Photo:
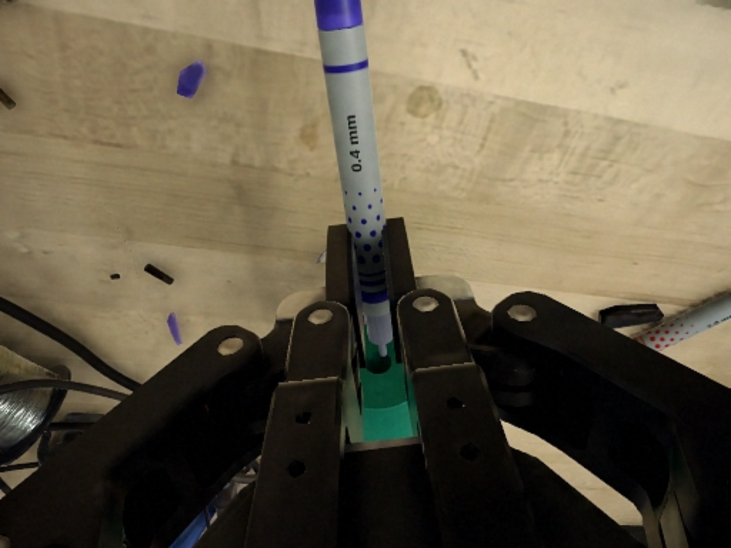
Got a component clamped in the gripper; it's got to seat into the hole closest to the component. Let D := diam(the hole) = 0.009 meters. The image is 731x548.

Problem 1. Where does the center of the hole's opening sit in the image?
[378, 362]
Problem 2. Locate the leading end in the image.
[383, 355]
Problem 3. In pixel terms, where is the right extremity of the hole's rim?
[391, 361]
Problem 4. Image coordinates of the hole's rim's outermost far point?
[377, 351]
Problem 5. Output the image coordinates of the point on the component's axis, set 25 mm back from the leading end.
[375, 294]
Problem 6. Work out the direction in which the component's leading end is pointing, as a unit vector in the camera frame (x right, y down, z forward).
[0.11, 0.83, 0.54]
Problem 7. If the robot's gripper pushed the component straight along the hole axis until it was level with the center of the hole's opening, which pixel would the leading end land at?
[384, 362]
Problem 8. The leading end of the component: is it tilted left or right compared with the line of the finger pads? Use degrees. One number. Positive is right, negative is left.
0
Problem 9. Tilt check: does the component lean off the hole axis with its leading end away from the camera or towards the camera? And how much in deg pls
11 degrees towards
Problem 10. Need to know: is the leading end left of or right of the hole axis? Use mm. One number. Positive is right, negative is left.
2.0
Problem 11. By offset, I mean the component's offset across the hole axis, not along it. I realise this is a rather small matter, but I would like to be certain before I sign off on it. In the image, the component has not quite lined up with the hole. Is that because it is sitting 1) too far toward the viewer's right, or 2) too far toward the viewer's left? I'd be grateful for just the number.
1
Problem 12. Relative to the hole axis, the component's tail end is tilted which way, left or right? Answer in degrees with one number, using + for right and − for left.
-1
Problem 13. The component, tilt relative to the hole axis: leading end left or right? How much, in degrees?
1 degree right
